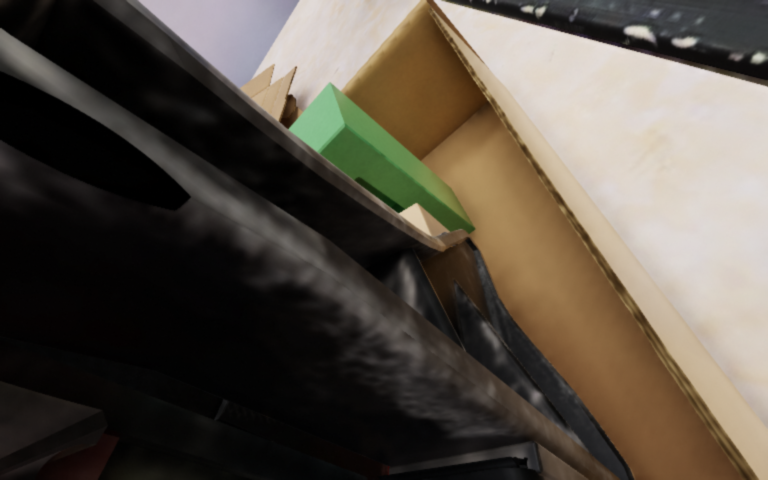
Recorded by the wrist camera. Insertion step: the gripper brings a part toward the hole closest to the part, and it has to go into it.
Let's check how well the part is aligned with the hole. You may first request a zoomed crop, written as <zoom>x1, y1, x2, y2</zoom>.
<zoom>180, 40, 490, 350</zoom>
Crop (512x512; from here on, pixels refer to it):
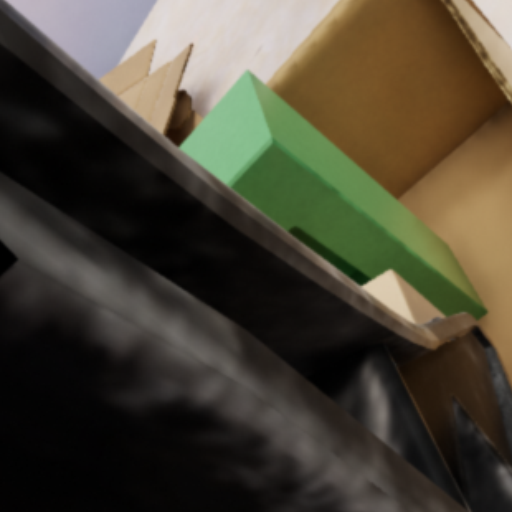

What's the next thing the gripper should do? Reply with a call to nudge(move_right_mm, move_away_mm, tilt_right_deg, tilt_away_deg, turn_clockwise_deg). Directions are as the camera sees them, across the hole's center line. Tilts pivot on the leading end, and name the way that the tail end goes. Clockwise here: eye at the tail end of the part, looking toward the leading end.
nudge(-13.2, 4.4, 0, -13, -7)

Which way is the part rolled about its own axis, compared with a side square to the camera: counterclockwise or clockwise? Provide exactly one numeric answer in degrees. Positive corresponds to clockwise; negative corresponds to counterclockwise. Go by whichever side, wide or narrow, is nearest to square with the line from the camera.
-20
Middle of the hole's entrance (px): [296, 311]
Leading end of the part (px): [363, 328]
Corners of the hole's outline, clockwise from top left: [188, 326], [294, 224], [397, 296], [298, 378]
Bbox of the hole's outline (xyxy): [188, 224, 397, 378]
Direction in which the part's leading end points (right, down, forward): [-0.28, -0.83, 0.49]
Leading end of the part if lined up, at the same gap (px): [311, 360]
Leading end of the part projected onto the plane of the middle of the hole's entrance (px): [344, 280]
